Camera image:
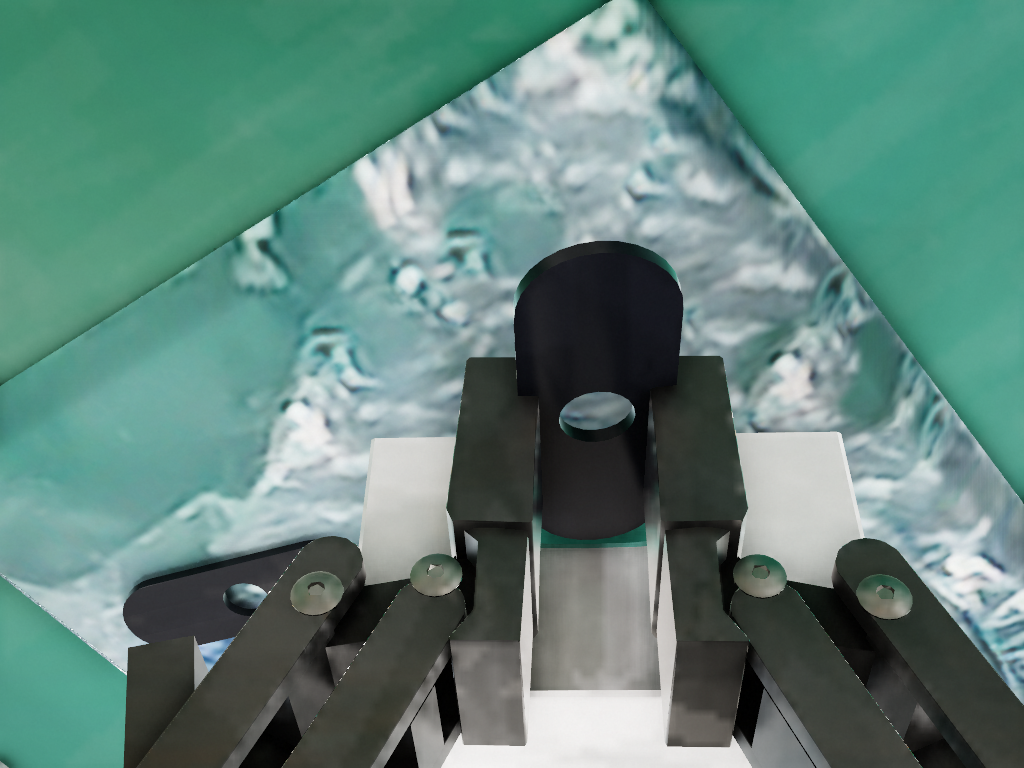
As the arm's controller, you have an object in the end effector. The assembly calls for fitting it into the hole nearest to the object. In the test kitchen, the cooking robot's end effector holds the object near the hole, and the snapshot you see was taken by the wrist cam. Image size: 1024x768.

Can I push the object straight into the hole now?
No. Twist the object 4° clockwise, as seen from its rear end. Move the object 1.9 mm to the far side. Then push it straight in.
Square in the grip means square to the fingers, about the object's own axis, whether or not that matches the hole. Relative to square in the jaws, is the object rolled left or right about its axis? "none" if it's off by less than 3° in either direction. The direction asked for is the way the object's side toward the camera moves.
Right
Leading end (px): (594, 533)
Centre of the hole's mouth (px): (587, 525)
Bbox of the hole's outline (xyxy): [504, 506, 670, 543]
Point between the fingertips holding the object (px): (594, 419)
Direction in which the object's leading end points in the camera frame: [0.04, 0.67, 0.74]
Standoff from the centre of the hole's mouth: 1.0 mm
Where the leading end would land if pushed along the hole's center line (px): (593, 538)
